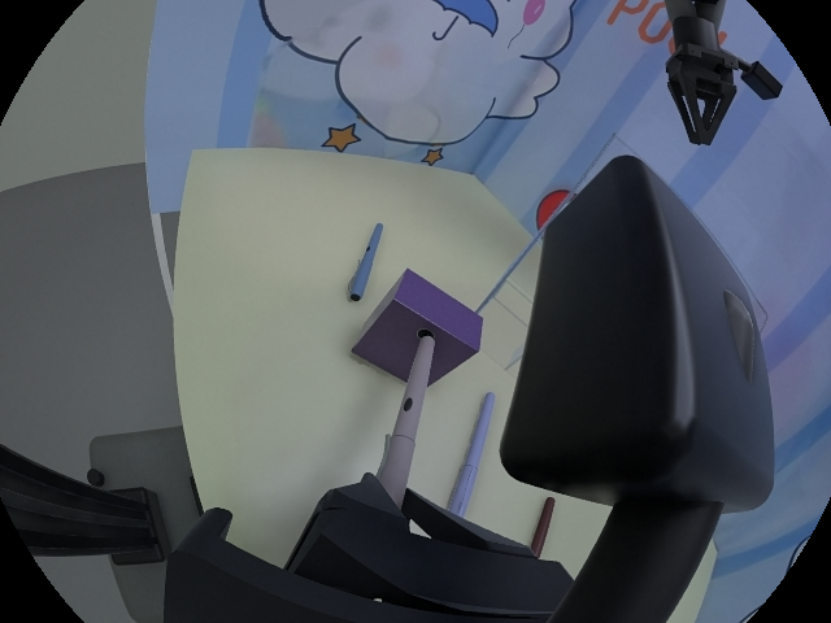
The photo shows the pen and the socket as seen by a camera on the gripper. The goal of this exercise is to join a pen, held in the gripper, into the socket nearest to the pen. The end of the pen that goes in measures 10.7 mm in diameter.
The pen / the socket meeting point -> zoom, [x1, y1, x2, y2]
[370, 270, 500, 400]
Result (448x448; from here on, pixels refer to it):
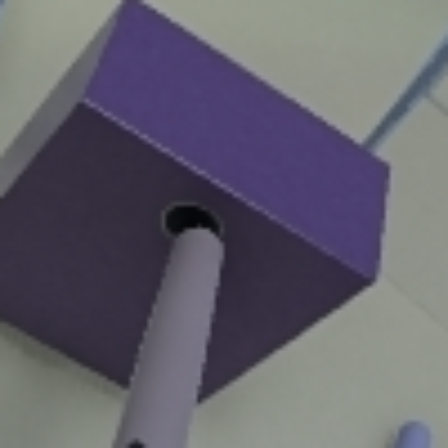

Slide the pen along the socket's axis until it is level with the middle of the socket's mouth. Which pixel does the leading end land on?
x=207, y=215

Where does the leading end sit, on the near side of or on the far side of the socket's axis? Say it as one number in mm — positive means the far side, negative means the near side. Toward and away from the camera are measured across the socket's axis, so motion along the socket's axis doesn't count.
-4

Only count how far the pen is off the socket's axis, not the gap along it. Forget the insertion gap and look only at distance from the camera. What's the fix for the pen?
Move it away from the camera.

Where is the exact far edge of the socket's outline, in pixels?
x=186, y=242

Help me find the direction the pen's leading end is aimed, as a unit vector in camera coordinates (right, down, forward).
[0.18, -0.54, 0.82]

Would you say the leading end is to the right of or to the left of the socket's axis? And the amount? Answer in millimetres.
Right, 3 mm

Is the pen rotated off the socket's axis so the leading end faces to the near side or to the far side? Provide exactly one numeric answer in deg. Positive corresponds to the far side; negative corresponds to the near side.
10

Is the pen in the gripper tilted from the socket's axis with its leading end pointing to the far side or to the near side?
Far side

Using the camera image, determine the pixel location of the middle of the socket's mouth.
x=191, y=225

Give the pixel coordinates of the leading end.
x=200, y=242

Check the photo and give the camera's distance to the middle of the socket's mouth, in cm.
22.7 cm

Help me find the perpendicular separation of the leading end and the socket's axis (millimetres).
5 mm
